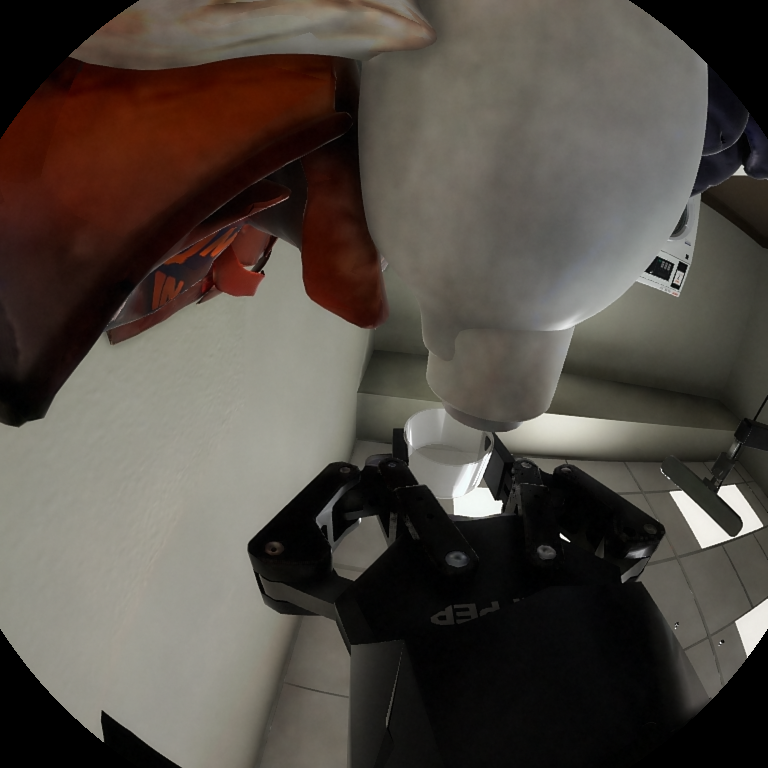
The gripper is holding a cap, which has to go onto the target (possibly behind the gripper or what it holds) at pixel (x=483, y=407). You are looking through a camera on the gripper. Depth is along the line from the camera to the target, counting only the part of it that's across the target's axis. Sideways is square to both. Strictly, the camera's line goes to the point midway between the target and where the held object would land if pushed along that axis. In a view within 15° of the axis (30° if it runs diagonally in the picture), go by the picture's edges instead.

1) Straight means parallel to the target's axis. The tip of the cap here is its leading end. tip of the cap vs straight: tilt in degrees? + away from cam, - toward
-3°
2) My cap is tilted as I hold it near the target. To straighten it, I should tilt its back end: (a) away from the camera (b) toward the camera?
b
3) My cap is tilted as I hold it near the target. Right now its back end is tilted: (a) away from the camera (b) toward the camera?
a
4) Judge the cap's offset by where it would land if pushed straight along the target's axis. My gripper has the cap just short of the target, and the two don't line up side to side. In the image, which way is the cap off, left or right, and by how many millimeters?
Left, 13 mm
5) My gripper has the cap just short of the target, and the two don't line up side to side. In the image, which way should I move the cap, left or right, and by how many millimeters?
Right, 13 mm
